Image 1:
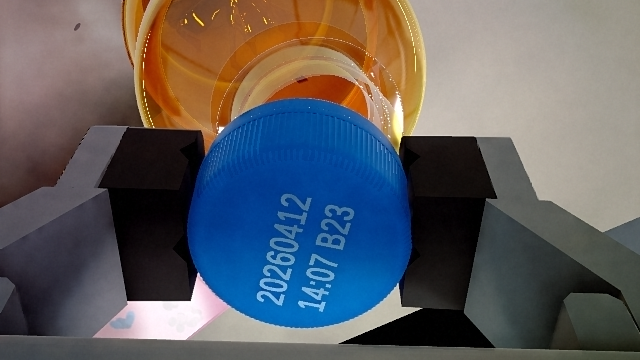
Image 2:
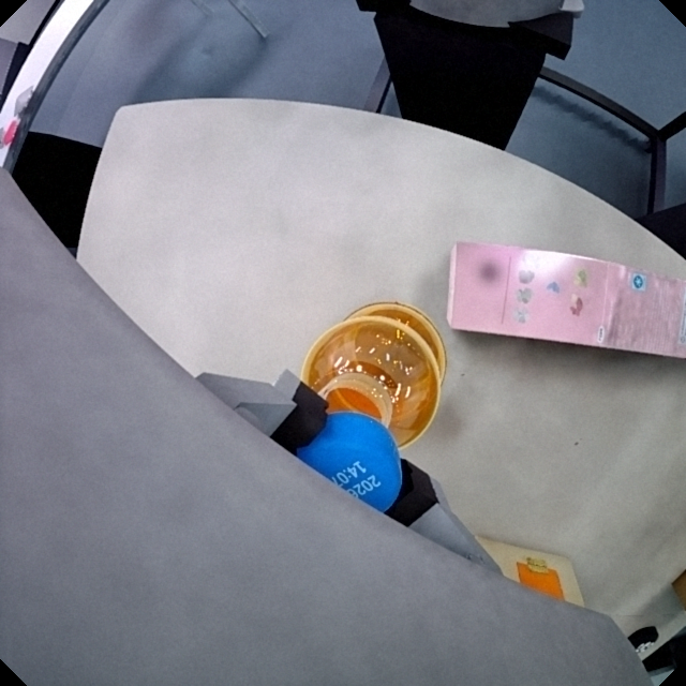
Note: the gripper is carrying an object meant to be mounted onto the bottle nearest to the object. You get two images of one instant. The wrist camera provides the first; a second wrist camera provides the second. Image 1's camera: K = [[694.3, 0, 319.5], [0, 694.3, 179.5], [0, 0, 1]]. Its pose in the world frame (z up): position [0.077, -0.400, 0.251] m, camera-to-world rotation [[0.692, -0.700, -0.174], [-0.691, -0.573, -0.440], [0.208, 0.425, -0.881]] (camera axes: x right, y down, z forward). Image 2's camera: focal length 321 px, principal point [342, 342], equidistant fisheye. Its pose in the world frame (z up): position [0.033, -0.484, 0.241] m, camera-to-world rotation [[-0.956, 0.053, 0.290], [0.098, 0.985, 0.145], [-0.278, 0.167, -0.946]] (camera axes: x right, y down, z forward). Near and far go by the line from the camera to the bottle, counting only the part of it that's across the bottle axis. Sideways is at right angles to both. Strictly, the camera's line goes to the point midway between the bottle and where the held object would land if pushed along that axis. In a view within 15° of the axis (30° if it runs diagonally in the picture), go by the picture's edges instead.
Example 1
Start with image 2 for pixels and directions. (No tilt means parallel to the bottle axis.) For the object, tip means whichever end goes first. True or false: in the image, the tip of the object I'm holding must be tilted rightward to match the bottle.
True

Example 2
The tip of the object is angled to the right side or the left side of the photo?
It is angled to the left side.

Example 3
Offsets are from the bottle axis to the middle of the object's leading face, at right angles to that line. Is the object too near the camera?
No

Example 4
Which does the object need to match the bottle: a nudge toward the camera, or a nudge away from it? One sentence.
It needs a nudge toward the camera.

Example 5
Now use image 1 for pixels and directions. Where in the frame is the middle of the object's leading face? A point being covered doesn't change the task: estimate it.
[303, 188]

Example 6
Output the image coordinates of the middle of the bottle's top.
[316, 140]

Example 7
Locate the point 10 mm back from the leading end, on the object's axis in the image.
[299, 231]

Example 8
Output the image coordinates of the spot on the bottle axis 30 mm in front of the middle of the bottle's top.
[366, 231]

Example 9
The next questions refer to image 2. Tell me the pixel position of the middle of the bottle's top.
[348, 419]

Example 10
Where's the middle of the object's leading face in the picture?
[346, 455]

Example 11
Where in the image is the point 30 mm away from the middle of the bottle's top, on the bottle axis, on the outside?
[314, 466]

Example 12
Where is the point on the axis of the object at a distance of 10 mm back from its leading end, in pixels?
[345, 477]

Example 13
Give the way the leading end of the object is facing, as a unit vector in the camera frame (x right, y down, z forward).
[0.04, -0.24, 0.97]

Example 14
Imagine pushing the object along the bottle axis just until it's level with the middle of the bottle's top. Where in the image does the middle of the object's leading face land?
[360, 430]

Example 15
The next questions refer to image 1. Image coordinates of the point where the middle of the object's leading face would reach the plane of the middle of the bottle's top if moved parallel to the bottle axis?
[283, 142]
